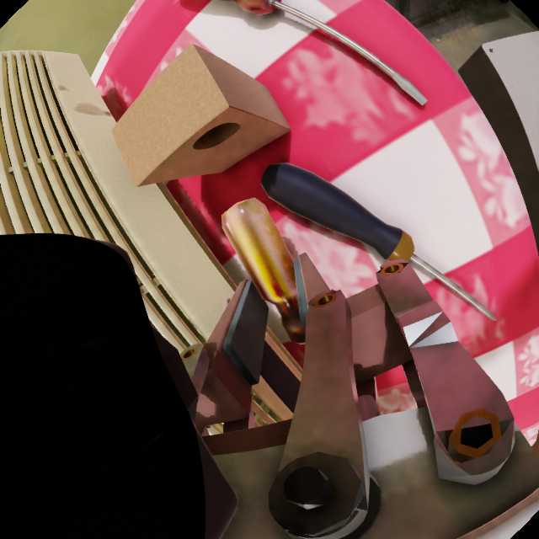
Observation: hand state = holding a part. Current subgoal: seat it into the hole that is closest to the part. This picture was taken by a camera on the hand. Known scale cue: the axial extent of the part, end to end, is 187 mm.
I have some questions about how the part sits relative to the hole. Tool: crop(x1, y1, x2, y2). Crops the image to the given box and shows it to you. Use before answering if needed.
crop(150, 90, 400, 340)
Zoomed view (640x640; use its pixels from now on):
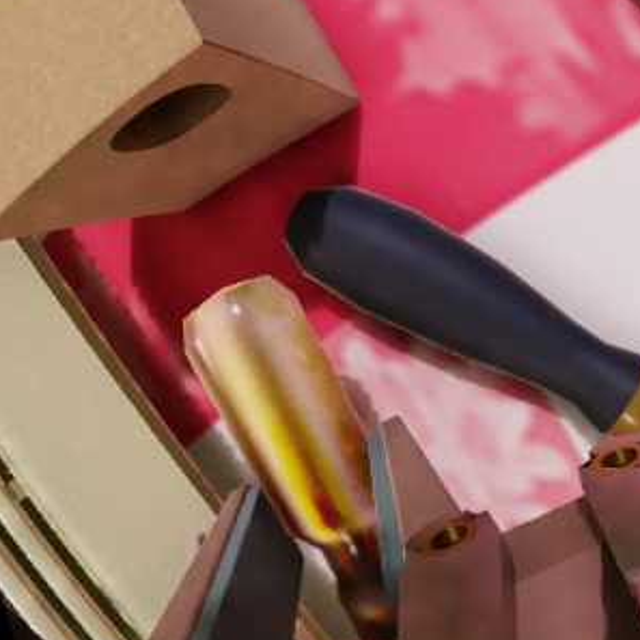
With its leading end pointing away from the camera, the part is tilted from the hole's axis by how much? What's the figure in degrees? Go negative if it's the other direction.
1
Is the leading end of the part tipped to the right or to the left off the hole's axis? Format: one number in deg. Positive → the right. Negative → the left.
-1
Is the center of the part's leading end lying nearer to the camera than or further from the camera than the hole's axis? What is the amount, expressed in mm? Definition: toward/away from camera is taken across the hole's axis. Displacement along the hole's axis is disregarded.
7.8 mm further
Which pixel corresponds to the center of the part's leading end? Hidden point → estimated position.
[221, 288]
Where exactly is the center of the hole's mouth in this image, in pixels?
[171, 118]
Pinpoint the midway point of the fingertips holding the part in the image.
[334, 501]
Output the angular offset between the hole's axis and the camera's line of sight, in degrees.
70
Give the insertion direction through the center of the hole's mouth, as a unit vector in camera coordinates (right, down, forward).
[-0.45, -0.87, -0.22]
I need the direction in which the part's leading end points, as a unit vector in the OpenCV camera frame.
[-0.47, -0.86, -0.20]
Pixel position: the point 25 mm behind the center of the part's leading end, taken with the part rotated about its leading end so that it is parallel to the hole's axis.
[279, 400]
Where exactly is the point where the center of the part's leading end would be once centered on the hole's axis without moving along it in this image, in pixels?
[250, 270]
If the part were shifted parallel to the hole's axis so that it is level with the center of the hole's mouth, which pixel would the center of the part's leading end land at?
[147, 145]
